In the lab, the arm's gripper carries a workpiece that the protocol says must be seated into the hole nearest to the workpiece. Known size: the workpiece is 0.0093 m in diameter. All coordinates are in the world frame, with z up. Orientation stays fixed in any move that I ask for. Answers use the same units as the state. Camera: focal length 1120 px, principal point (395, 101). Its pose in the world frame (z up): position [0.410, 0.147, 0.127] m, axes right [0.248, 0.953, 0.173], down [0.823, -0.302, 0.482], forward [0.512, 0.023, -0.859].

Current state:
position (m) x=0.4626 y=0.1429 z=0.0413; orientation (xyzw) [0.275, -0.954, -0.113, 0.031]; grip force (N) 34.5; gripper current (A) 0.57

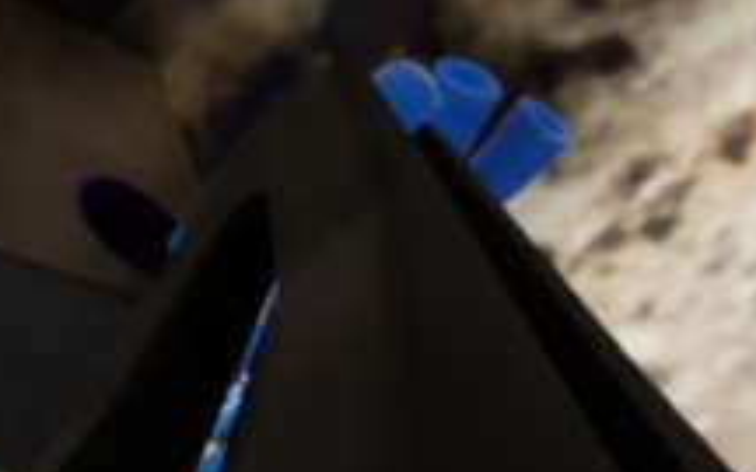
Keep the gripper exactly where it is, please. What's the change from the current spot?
x=0.0000 y=0.0000 z=0.0000

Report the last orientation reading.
[0.275, -0.954, -0.113, 0.031]

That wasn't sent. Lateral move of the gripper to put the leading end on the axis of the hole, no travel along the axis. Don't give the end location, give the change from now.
x=-0.0050 y=-0.0033 z=-0.0059
